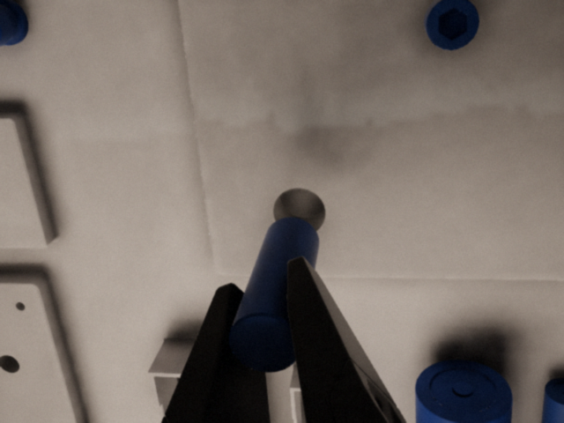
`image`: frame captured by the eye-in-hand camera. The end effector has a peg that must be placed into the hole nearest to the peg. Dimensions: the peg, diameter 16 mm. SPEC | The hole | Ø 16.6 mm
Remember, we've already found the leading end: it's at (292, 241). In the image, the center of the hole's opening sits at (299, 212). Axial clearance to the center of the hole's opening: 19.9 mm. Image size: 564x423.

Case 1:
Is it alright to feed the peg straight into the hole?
Yes. It's lined up and straight, so slide it straight in.
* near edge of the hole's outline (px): (305, 189)
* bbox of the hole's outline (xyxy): [273, 188, 325, 235]
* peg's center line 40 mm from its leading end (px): (270, 320)
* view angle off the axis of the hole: 26°
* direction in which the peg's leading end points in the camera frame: [0.14, -0.41, 0.90]
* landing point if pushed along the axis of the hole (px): (300, 212)
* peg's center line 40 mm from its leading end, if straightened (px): (270, 321)
